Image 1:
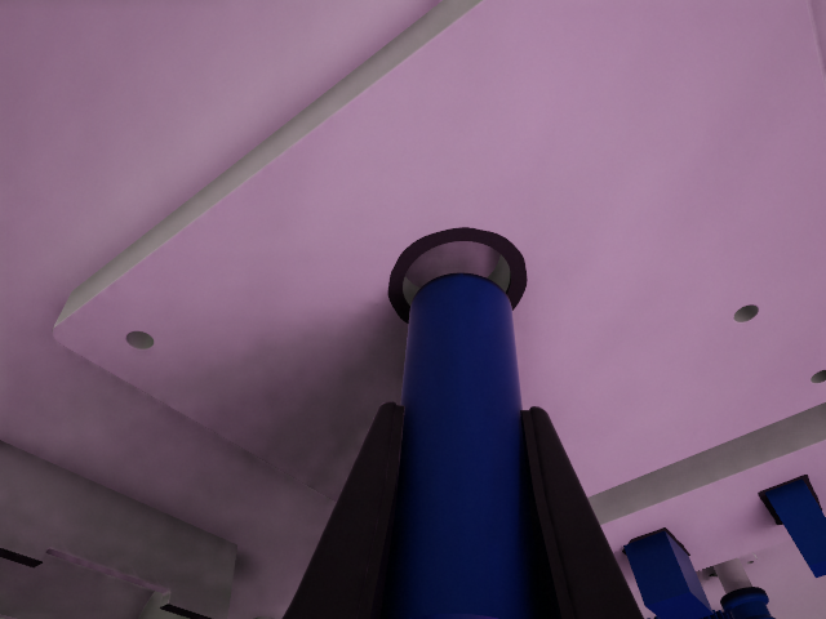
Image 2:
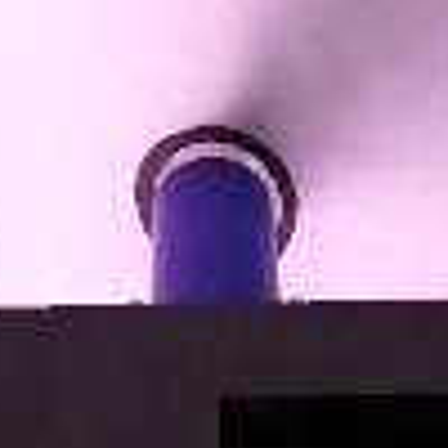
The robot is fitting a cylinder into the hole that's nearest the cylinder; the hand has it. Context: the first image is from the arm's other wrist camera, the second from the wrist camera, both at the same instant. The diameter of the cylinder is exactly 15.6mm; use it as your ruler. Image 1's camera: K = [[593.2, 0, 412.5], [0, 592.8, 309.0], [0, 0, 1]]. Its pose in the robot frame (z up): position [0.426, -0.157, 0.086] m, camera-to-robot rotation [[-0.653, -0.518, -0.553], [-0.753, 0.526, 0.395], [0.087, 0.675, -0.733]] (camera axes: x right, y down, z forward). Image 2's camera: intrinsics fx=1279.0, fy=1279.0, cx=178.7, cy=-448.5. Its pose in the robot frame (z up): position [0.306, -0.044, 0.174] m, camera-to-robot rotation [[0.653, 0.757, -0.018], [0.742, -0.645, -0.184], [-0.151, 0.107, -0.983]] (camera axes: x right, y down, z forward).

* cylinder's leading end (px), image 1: (460, 311)
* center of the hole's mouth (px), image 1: (457, 285)
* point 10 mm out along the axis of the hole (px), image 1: (466, 330)
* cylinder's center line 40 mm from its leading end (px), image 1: (461, 561)
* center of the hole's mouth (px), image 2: (216, 203)
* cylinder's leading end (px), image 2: (212, 208)
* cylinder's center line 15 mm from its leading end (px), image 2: (215, 293)
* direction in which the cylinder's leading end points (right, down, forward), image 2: [0.00, -0.16, 0.99]
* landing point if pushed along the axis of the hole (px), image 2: (216, 190)
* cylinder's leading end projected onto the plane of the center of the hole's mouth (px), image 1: (456, 294)

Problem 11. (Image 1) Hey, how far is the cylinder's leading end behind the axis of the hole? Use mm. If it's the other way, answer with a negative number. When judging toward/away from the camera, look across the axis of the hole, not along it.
+2

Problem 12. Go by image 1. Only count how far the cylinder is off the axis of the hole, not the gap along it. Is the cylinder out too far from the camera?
Yes

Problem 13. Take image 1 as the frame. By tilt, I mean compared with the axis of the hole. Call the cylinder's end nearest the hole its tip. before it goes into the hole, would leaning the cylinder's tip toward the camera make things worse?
no

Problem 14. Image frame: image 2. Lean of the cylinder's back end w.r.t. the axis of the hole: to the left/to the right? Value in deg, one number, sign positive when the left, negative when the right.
-9
